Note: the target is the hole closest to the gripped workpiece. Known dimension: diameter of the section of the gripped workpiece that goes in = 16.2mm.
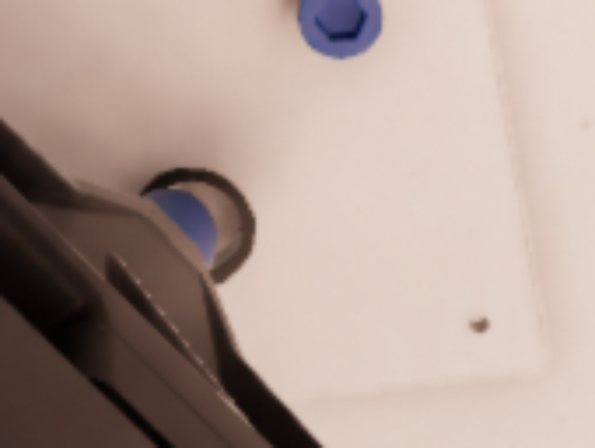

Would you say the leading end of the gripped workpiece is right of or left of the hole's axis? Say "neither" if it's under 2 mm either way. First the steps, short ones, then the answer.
Leading end at [171, 235], hole at [193, 228]
Gap along the axis ≈ 6.9 mm
Pushed straight in, it lands at [176, 218]
Its miss has a component of 19.7 px left
Scale that way ≈ 5.68 px/mm
Offset = 19.7 / 5.68 = 3.5 mm
Answer: Left
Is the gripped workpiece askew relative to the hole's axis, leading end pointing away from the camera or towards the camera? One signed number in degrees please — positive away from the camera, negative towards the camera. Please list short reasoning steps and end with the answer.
Leading end at [171, 235]
10 mm back along its center line: [157, 252]
If it were straight, that would be at [164, 260]
The difference has a component of 6.3 px towards the camera
At about 5.84 px/mm, that's 6.3 / 5.84 = 1.1 mm
Its rear end leans asin(1.1 / 10) = 6° that way, so its leading end points away from the camera
Answer: 6
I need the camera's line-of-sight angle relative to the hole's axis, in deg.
24 degrees
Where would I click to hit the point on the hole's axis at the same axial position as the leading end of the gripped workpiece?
[189, 244]
